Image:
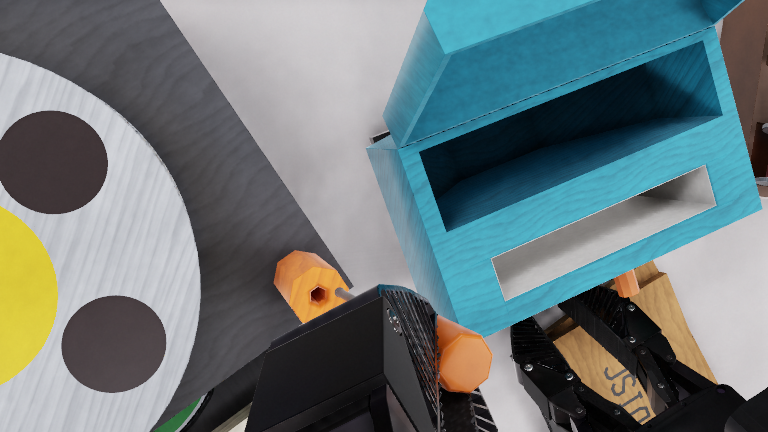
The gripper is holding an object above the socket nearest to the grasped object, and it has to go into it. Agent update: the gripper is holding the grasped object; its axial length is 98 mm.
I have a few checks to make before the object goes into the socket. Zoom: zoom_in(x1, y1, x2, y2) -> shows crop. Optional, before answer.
zoom_in(280, 230, 380, 330)
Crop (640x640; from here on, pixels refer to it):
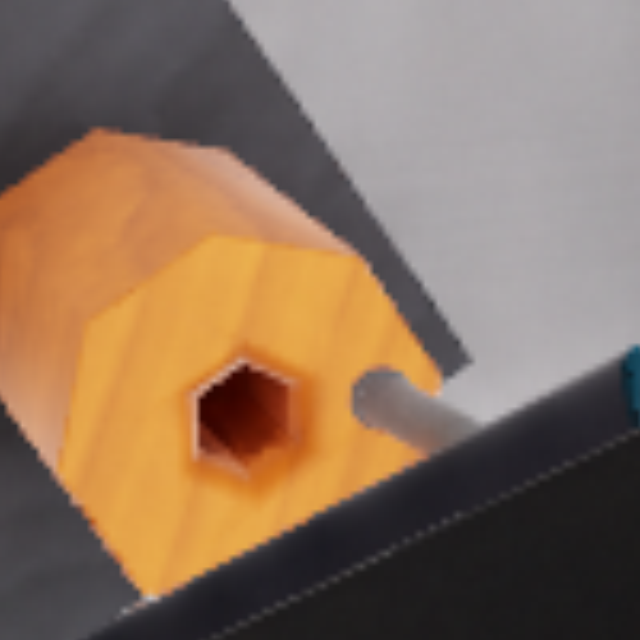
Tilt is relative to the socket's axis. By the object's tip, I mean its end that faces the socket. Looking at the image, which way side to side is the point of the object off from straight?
Left
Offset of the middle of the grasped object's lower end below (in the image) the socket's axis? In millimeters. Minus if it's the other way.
-6.4
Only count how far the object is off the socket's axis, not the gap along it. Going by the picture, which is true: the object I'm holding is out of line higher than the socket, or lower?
higher
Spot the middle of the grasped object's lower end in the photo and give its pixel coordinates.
(371, 393)
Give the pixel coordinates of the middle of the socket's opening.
(252, 424)
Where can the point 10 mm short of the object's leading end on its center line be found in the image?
(429, 425)
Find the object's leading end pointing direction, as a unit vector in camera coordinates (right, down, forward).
[-0.36, -0.08, 0.93]
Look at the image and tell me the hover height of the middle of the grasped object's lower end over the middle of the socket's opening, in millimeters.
23.7
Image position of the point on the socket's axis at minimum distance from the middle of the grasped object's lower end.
(334, 510)
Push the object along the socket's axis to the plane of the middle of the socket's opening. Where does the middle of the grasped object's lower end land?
(287, 317)
